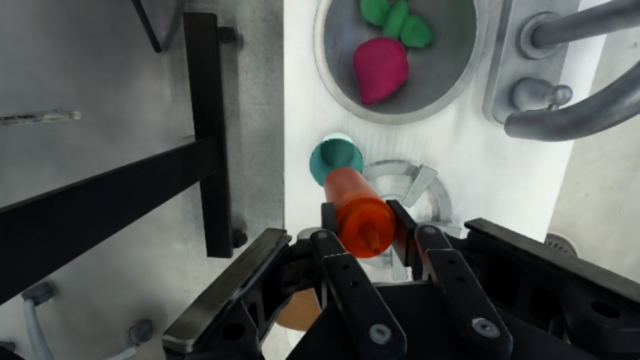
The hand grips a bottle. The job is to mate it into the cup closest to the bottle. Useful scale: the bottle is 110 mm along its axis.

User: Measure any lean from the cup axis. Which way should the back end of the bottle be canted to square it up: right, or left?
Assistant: It should be canted left.

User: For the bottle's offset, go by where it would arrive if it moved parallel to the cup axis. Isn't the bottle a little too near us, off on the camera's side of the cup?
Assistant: No

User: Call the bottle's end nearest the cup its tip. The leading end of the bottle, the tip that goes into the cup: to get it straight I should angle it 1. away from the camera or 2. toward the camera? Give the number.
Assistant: 2

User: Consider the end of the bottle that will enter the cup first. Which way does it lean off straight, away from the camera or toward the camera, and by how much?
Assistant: Away from the camera, 3°

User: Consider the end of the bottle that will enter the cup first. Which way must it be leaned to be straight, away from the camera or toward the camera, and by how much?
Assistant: Toward the camera, 3°

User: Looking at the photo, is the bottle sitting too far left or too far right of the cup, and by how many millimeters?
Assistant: Too far right, 6.9 mm
